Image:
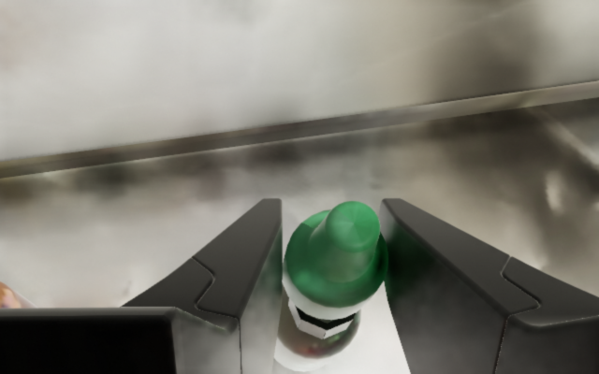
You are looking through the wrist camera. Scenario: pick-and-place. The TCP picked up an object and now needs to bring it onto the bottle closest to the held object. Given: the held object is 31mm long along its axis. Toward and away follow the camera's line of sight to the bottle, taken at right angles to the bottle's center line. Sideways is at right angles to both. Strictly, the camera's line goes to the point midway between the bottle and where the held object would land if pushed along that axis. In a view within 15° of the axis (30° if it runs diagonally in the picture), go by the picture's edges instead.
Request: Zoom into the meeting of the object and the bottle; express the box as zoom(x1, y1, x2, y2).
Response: zoom(270, 200, 440, 370)
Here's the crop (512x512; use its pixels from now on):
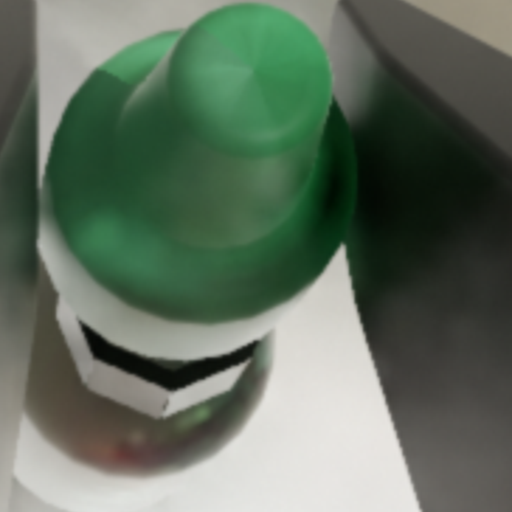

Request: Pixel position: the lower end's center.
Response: (180, 219)

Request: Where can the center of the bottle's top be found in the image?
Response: (169, 279)

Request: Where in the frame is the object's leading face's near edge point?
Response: (129, 356)

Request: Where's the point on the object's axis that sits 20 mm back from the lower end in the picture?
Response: (206, 128)

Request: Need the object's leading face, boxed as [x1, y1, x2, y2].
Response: [36, 85, 322, 364]

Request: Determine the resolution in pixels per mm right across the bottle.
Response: 13.7

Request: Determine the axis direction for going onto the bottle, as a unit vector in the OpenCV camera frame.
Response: [-0.05, 0.44, 0.90]

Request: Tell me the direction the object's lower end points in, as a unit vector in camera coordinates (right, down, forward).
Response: [-0.03, 0.42, 0.91]

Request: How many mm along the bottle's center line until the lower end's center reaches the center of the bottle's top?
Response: 6.3 mm

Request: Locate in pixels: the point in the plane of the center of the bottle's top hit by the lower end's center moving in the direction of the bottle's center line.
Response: (171, 244)

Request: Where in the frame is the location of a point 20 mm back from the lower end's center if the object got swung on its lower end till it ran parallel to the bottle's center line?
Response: (215, 121)

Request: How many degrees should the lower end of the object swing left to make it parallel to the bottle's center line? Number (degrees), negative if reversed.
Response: +1

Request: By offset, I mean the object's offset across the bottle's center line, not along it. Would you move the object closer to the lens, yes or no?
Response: Yes

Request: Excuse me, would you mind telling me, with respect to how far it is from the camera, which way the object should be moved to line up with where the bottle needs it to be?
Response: Nearer the camera

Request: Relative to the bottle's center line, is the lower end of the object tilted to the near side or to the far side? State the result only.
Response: far side

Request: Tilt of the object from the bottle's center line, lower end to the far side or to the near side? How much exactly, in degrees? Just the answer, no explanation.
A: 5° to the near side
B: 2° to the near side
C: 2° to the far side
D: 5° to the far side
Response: C
